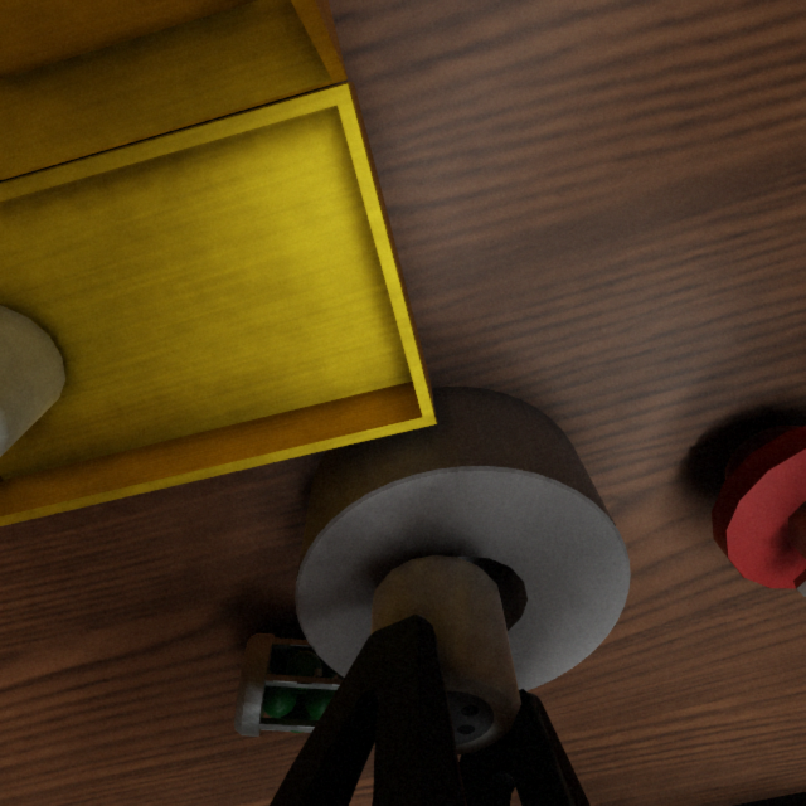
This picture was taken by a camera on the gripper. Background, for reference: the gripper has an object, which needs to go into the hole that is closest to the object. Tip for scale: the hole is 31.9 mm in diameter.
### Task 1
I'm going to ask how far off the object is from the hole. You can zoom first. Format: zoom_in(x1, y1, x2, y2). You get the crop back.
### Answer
zoom_in(190, 410, 570, 790)
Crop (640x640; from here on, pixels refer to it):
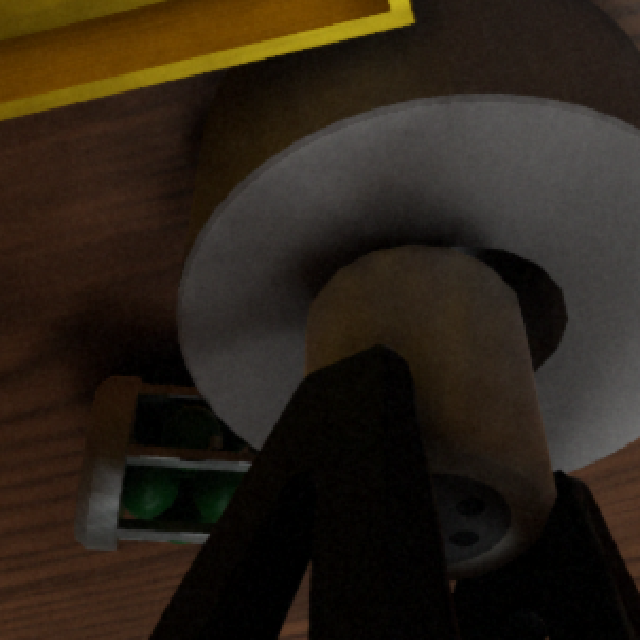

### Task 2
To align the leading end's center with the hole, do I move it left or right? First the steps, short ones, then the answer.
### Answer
Leading end at (413, 313), hole at (459, 326)
Gap along the axis ≈ 3.5 mm
Pushed straight in, it lands at (410, 294)
Its miss has a component of 43.9 px left
Scale that way ≈ 6.79 px/mm
Offset = 43.9 / 6.79 = 6.5 mm
=> right

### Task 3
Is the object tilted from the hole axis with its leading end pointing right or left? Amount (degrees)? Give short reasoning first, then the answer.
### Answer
Leading end at (413, 313)
10 mm back along its center line: (417, 373)
If it were straight, that would be at (419, 372)
The difference has a component of 2.2 px left
At about 7.49 px/mm, that's 2.2 / 7.49 = 0.3 mm
Its back end leans asin(0.3 / 10) = 2° that way, so its leading end points right
=> right, 2 degrees

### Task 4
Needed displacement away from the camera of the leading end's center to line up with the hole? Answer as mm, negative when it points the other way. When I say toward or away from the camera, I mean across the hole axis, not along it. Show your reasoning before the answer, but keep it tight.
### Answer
Leading end at (413, 313), hole at (459, 326)
Gap along the axis ≈ 3.5 mm
Pushed straight in, it lands at (410, 294)
Its miss has a component of 38.3 px closer to the camera
Scale that way ≈ 4.8 px/mm
Offset = 38.3 / 4.8 = 8.0 mm
=> 8.0

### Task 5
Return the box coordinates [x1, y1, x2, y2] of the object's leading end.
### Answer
[310, 238, 516, 379]

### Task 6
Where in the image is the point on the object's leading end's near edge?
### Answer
(401, 239)

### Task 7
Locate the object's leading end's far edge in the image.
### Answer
(423, 379)

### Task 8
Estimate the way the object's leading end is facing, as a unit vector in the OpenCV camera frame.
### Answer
[-0.02, -0.52, 0.85]

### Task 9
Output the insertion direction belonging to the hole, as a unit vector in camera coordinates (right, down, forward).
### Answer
[-0.04, -0.49, 0.87]

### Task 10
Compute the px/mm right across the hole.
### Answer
6.7

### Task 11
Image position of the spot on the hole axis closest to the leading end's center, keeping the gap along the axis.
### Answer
(462, 345)
